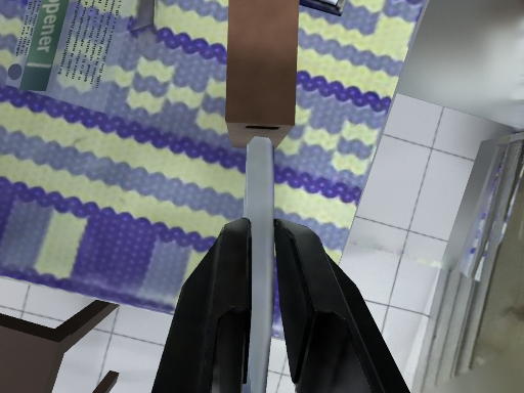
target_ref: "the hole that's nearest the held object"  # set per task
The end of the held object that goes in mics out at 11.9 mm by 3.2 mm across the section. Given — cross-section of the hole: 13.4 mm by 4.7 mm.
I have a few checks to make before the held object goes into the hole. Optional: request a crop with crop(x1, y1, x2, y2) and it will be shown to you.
crop(180, 60, 360, 240)
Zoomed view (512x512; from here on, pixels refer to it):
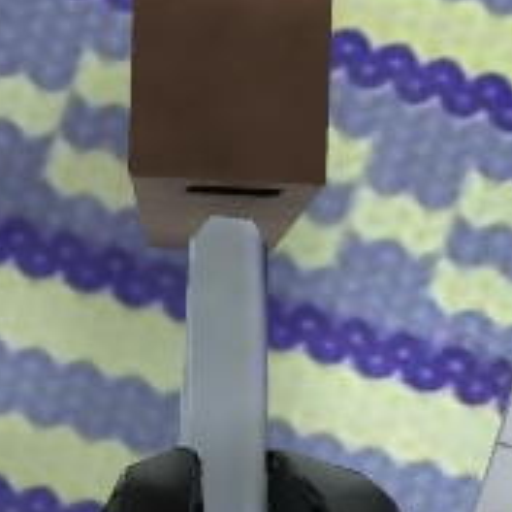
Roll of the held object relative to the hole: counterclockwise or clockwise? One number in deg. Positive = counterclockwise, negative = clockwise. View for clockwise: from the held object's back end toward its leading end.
-11.7
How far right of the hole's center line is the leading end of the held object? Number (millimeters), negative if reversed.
-0.4
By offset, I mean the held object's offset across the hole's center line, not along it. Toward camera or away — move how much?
3.4 mm toward the camera.
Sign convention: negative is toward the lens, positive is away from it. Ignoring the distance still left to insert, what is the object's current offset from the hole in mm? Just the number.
3.4
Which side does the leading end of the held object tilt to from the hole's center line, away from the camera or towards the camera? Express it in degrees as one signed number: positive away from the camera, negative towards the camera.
6.7
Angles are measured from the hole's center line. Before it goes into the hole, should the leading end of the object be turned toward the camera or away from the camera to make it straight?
toward
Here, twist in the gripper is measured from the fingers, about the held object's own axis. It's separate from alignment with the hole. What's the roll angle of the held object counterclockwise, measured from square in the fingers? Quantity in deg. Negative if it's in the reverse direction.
-11.4
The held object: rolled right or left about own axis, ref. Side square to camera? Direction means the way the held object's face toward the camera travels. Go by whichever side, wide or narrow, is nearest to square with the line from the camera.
right
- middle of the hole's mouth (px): (233, 191)
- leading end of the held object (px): (230, 219)
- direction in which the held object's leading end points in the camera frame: [0.03, -1.00, 0.09]
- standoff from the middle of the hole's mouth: 3.1 mm
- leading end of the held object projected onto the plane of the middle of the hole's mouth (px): (230, 197)
